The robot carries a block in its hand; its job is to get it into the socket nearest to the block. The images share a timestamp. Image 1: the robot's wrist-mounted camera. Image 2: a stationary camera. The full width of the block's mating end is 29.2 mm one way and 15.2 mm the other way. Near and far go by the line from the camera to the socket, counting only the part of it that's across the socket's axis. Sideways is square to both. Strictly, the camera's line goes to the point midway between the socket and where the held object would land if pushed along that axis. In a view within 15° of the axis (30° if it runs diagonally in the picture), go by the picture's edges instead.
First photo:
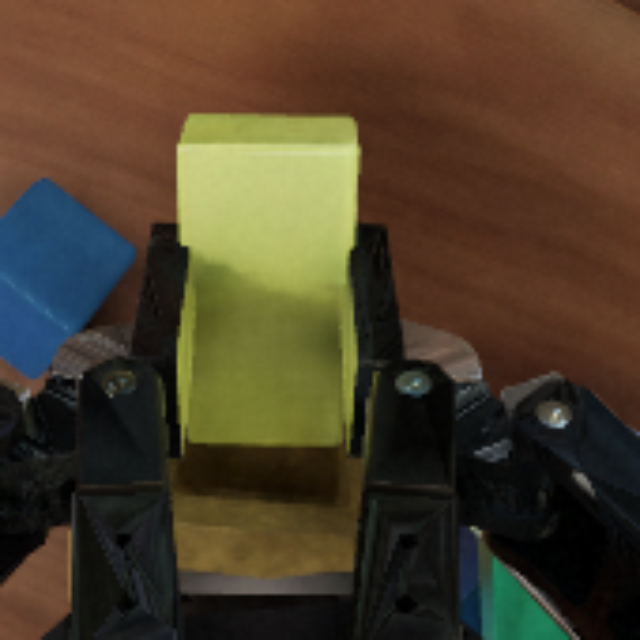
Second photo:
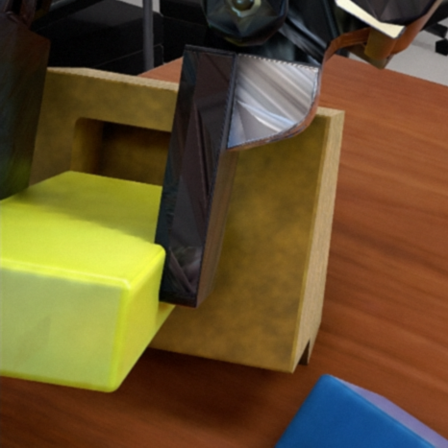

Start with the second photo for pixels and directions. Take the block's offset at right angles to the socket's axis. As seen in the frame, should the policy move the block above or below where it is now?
Above
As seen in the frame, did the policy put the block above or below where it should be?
Below
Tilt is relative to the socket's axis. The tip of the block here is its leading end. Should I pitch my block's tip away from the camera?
No.
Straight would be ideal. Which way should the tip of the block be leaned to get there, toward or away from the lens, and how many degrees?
Toward the lens, 4.5°
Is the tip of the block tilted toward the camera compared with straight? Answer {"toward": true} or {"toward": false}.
{"toward": false}
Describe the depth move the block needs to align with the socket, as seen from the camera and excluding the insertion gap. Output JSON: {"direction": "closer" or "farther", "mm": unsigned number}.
{"direction": "closer", "mm": 4.3}
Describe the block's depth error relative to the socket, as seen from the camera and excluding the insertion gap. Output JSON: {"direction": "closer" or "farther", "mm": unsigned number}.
{"direction": "farther", "mm": 4.3}
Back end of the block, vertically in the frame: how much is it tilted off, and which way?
3.7°, down
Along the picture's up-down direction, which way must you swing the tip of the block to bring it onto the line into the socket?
Downward
